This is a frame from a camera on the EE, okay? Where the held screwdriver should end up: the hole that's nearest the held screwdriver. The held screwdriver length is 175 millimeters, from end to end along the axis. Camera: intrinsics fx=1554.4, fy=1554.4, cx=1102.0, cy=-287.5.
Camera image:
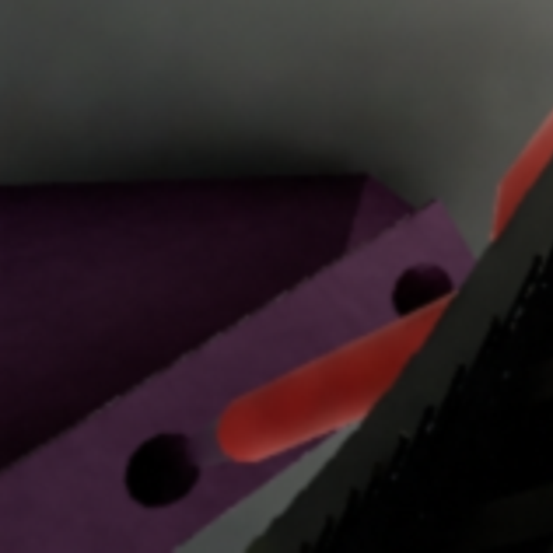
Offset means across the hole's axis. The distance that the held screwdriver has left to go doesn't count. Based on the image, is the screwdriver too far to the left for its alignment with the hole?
Yes
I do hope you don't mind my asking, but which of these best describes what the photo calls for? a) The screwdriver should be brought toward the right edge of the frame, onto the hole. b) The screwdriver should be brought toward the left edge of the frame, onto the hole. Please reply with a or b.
a
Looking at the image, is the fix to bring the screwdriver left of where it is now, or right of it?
The fix is to bring it right.
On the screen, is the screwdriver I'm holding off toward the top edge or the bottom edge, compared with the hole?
bottom
